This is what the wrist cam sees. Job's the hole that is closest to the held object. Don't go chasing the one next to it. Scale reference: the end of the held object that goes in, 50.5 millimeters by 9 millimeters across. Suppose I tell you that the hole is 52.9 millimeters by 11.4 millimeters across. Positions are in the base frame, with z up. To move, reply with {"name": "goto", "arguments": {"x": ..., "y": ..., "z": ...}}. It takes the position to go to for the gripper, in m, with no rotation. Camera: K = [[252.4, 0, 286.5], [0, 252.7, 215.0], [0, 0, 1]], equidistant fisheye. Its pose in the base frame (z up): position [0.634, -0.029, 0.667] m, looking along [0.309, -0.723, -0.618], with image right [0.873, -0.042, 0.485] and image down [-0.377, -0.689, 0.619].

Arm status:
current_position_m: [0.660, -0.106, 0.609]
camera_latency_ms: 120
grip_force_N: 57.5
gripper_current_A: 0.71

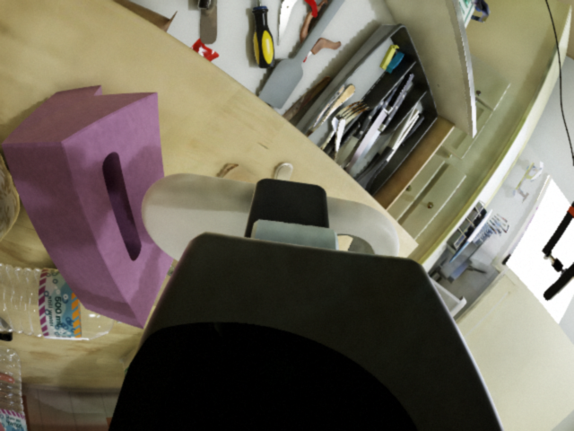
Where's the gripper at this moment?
[0.660, -0.106, 0.609]
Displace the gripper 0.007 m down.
{"name": "goto", "arguments": {"x": 0.660, "y": -0.106, "z": 0.602}}
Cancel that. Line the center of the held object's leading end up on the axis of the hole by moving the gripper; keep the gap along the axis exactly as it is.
{"name": "goto", "arguments": {"x": 0.659, "y": -0.102, "z": 0.612}}
